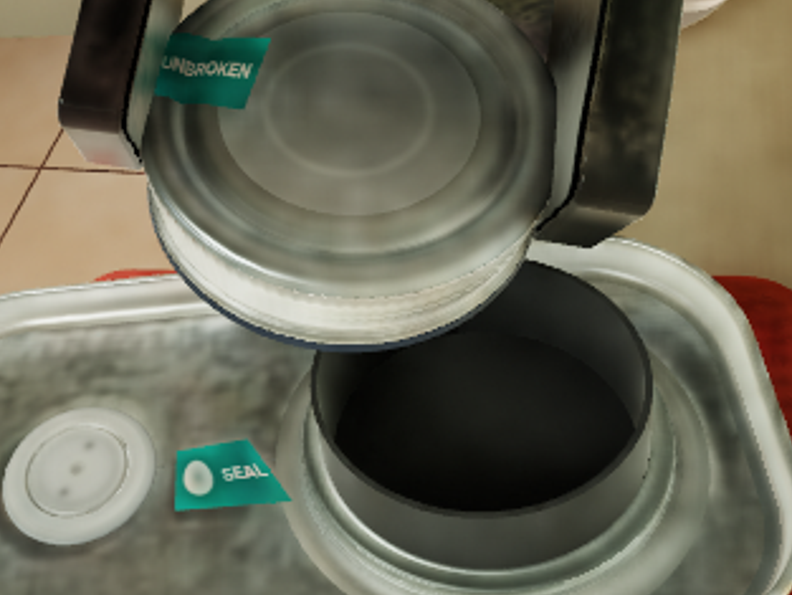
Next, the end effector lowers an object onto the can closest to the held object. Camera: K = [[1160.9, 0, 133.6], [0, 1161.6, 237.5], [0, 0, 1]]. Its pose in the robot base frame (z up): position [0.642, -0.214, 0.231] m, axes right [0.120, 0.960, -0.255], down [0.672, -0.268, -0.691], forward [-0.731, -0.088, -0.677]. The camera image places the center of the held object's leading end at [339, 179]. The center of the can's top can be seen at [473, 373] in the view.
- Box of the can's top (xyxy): [309, 253, 654, 518]
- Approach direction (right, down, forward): [0.25, 0.69, 0.68]

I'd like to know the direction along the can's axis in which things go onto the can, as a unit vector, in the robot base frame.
[0.00, 0.00, -1.00]

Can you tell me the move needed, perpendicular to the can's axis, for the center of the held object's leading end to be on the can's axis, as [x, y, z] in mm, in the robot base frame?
[13.0, 9.5, 0.0]
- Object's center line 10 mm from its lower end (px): [345, 124]
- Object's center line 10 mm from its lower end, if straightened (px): [326, 111]

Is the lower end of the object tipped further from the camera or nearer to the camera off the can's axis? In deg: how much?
Further, 12.8°

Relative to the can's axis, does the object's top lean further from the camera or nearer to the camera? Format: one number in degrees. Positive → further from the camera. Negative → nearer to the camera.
-12.8
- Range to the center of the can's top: 14.2 cm
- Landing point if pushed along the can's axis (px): [364, 314]
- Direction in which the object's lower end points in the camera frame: [0.08, 0.53, 0.84]
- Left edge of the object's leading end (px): [147, 188]
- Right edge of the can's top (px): [650, 354]
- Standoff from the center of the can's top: 23 mm

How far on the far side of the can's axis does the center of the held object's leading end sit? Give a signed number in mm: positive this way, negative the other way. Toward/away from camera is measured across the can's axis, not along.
11

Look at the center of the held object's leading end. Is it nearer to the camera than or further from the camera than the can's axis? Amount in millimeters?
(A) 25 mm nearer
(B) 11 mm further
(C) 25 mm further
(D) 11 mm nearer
B

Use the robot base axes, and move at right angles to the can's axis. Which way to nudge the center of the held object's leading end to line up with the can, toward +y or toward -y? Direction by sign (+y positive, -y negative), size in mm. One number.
10

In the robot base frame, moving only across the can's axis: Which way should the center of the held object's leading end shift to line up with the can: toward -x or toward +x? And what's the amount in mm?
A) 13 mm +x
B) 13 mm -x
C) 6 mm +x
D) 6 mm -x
A
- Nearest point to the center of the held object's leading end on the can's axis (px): [460, 234]
